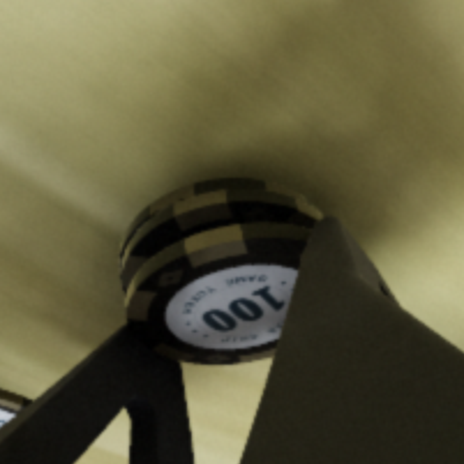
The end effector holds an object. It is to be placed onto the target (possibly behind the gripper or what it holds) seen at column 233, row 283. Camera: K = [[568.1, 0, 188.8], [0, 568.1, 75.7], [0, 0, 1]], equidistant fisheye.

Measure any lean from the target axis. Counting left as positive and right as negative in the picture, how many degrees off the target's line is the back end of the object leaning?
-2°
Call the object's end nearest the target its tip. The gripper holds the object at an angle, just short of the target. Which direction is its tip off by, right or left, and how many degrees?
Left, 2 degrees
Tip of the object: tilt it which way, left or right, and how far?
2° to the right
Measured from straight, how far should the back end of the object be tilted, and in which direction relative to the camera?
5°, toward the camera
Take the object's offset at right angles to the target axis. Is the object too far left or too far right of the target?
right
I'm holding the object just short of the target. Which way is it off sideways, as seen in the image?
Right.
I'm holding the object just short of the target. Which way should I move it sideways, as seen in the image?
Left.
